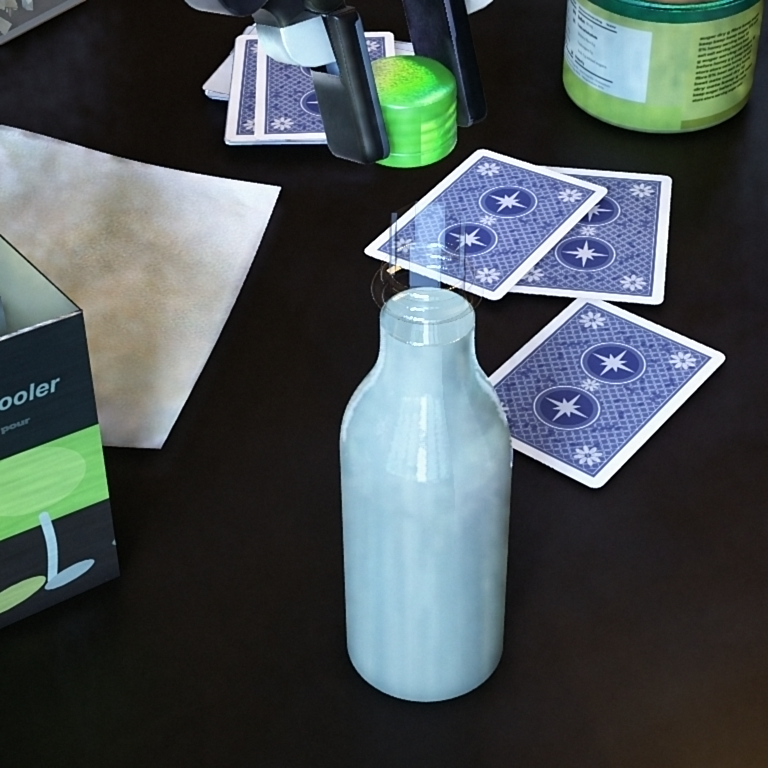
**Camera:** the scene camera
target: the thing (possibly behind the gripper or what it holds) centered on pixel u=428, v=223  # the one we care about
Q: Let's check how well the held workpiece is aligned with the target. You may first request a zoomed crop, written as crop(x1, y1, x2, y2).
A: crop(270, 30, 560, 320)
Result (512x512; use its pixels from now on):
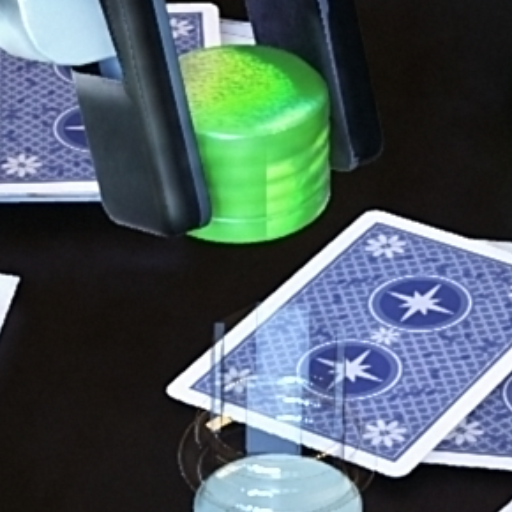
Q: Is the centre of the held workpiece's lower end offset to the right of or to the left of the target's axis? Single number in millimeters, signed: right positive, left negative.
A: -6
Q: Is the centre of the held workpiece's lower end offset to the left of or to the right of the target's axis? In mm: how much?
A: 6 mm left
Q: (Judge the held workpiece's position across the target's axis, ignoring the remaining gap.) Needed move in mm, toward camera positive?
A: 10 mm
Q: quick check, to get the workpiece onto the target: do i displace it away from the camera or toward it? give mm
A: toward the camera, 10 mm
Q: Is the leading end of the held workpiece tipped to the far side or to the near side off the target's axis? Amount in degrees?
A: 1° to the near side
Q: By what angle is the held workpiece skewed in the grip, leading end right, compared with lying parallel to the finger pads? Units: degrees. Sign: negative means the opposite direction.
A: -1
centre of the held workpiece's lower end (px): (239, 194)
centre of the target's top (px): (279, 341)
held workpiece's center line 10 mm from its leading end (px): (238, 133)
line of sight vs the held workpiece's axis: 58°
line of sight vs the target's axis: 54°
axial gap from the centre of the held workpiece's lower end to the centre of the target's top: 19 mm
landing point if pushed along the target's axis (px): (239, 303)
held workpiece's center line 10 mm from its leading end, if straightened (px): (238, 133)
